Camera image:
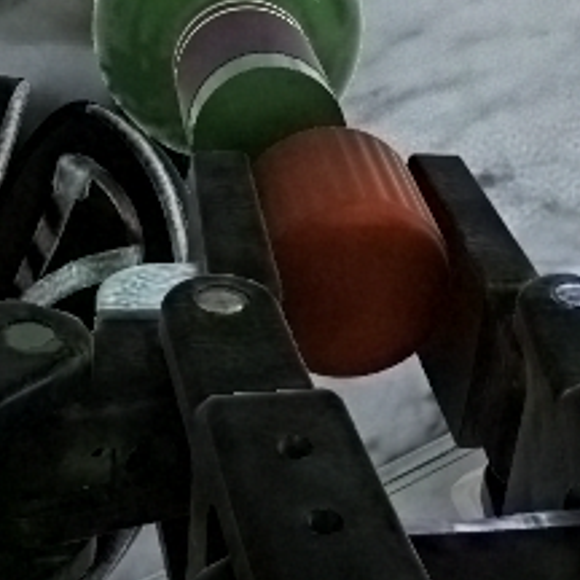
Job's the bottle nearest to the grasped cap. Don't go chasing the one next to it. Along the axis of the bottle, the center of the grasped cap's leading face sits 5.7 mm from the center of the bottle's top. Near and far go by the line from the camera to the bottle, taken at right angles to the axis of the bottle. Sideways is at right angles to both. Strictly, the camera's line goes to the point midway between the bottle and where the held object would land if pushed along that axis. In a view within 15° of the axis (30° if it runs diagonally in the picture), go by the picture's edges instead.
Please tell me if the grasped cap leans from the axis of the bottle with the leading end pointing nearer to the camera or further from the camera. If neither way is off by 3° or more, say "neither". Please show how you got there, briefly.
If it were straight, the grasped cap would be seen about 21° from end-on
It's seen about 28° from end-on
Its back end leans 28 - 21 = 7° further from the camera, so its leading end points nearer to the camera
So: nearer

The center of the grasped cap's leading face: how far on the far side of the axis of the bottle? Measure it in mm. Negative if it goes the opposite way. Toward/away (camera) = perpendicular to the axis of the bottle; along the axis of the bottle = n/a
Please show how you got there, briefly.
Leading end at (325, 211), bottle at (270, 143)
Gap along the axis ≈ 5.7 mm
Pushed straight on, it lands at (319, 196)
Its miss has a component of 68.0 px further from the camera
Scale that way ≈ 7.2 px/mm
Offset = 68.0 / 7.2 = 9.4 mm
So: 9.4

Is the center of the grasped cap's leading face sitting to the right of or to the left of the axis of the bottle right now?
right
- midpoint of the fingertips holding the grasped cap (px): (319, 224)
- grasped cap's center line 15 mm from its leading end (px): (345, 268)
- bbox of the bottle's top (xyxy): [191, 66, 348, 217]
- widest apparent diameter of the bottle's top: 158 px
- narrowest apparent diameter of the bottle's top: 150 px
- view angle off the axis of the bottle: 18°
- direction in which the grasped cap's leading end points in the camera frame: [-0.03, -0.43, 0.90]
